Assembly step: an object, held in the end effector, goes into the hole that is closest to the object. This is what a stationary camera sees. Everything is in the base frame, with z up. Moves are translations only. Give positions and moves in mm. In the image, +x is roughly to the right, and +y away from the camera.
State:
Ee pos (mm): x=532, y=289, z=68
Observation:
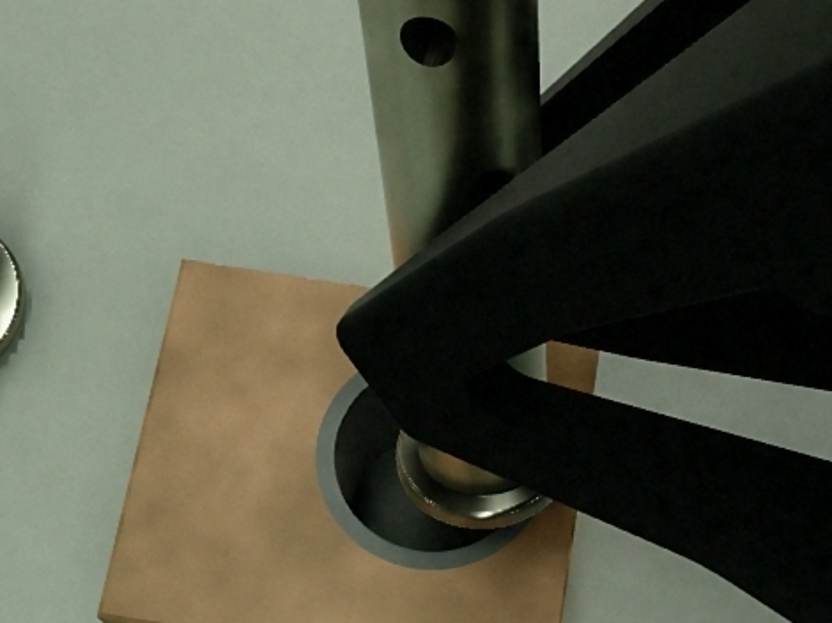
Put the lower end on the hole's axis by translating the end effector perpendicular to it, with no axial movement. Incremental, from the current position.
x=-6, y=1, z=0
